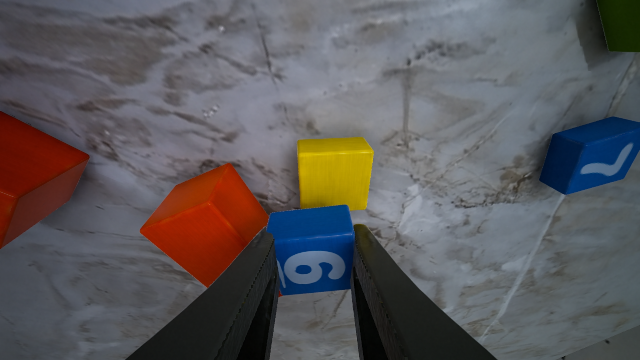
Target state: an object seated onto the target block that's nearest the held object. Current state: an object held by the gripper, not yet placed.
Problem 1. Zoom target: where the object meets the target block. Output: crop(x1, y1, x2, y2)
crop(220, 110, 410, 300)
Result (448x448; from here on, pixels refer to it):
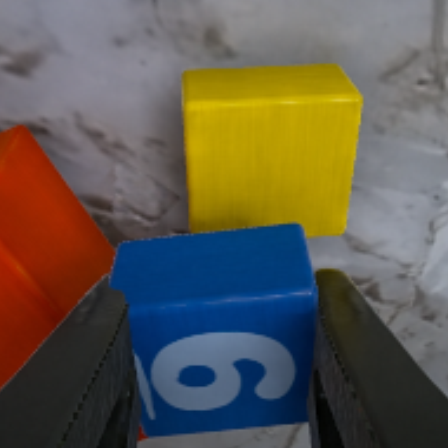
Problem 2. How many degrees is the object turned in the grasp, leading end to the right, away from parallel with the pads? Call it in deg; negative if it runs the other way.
-1
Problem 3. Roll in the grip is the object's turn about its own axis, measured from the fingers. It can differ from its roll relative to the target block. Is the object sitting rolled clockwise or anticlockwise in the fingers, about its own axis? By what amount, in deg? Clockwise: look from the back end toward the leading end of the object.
7 deg anticlockwise
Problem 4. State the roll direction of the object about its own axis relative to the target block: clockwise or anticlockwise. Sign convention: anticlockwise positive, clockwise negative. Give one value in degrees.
7
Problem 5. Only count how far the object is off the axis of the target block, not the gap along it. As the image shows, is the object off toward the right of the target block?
No
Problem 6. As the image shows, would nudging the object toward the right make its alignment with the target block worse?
No
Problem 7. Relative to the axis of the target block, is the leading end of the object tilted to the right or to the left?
Right
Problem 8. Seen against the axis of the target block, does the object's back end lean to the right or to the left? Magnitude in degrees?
4 deg left
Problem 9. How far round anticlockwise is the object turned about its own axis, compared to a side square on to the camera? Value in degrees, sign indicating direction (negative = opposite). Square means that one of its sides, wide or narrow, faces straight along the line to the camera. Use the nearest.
8
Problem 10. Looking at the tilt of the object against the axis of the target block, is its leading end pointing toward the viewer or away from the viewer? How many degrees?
1 deg away
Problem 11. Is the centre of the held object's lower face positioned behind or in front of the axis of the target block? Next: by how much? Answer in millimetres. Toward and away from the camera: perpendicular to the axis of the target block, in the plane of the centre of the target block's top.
12.6 mm behind
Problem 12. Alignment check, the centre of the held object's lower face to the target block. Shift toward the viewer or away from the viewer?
Toward
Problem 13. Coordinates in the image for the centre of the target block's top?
(272, 177)
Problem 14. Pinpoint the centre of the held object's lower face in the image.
(221, 295)
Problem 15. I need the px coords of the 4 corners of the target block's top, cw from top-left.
(182, 104), (366, 96), (346, 237), (191, 248)
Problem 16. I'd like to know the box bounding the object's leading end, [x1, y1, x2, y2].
[116, 217, 311, 360]
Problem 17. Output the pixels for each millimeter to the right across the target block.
5.9
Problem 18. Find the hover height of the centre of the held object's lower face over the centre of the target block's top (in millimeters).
11.9
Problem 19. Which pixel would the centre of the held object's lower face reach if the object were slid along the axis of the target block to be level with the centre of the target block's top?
(215, 247)
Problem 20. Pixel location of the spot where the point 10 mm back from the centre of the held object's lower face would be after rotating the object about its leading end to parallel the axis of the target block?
(227, 345)
